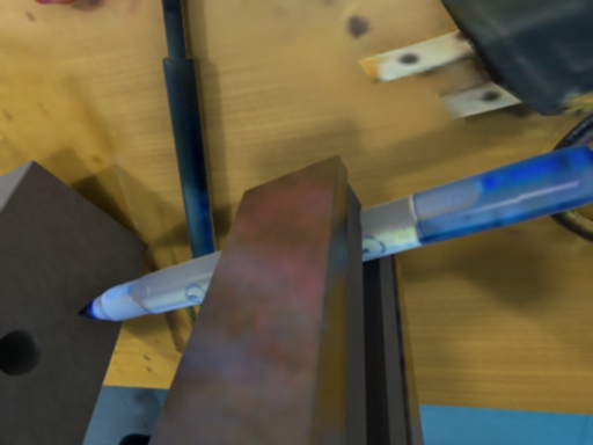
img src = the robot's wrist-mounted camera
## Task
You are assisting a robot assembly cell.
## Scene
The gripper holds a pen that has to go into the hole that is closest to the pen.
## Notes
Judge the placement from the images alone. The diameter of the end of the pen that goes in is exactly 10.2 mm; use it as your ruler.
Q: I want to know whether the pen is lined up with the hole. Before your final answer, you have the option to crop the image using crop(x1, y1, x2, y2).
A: crop(0, 215, 230, 445)
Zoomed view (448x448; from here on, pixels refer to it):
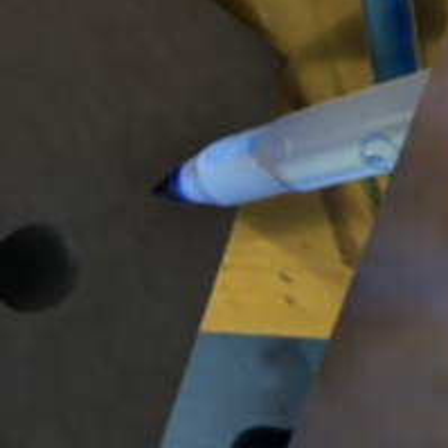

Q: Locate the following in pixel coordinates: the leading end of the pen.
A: (152, 193)

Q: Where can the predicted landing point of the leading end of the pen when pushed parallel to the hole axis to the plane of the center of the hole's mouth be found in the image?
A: (134, 197)

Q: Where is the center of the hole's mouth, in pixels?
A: (38, 267)

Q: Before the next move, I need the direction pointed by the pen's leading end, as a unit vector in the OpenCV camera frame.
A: [-0.87, 0.27, 0.42]

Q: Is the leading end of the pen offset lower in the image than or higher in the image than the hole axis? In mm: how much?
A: 5.8 mm higher

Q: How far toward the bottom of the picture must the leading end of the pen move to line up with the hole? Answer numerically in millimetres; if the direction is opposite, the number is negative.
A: 5.8

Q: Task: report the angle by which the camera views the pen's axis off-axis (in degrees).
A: 36.0

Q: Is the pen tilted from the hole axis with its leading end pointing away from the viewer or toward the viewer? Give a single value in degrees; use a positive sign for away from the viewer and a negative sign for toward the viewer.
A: 0.8

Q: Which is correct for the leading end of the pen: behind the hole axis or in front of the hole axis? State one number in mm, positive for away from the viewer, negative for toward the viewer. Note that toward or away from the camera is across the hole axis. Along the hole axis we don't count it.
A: 14.7

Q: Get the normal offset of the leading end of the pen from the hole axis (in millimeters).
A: 15.8
